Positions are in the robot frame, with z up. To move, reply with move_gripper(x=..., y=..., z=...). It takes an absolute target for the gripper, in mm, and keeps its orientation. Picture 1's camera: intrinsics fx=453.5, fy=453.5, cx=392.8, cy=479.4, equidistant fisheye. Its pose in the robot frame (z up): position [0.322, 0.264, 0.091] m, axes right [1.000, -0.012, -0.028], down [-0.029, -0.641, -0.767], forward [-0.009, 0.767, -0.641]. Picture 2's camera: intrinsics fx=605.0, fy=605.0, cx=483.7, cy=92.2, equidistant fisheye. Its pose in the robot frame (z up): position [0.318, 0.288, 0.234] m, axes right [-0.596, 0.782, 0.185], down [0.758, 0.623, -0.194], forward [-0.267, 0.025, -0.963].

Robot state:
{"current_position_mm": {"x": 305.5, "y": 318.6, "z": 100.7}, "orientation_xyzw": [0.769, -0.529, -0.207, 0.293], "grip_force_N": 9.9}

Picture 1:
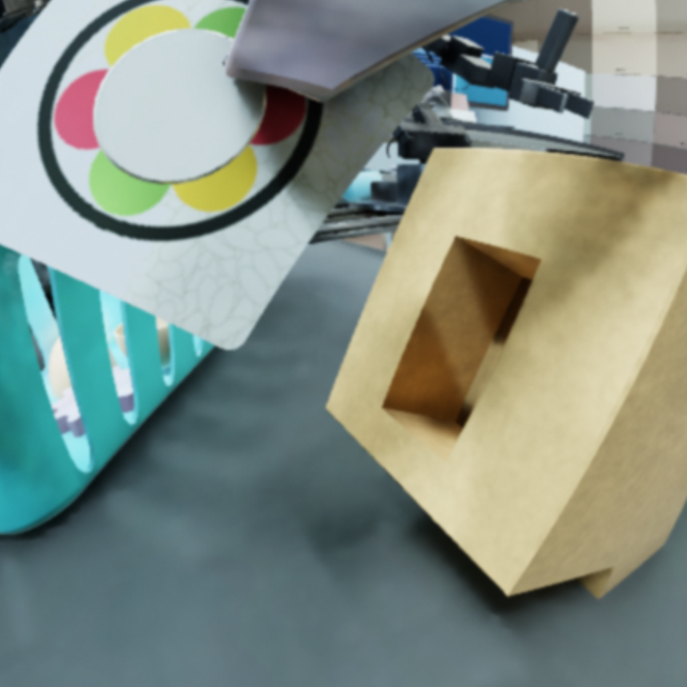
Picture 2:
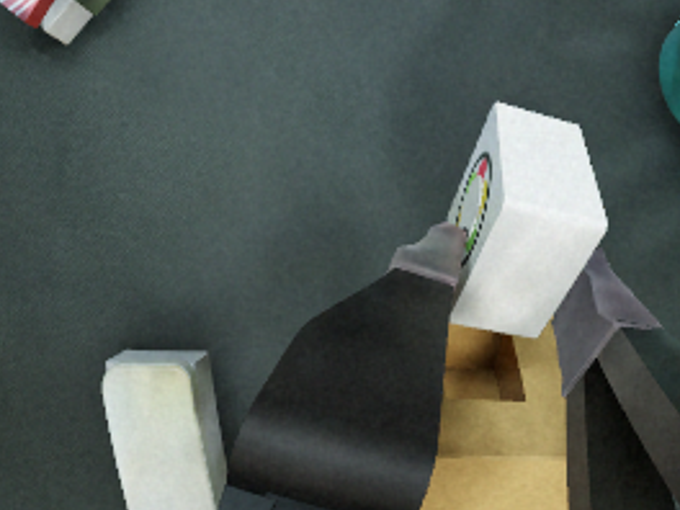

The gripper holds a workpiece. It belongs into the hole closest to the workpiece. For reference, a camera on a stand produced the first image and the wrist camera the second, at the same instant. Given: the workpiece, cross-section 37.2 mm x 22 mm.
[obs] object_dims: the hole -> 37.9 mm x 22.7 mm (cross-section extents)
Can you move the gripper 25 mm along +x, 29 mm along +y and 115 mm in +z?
move_gripper(x=330.5, y=347.6, z=215.7)

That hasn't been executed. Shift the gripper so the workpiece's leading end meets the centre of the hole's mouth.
move_gripper(x=325.3, y=337.0, z=74.0)
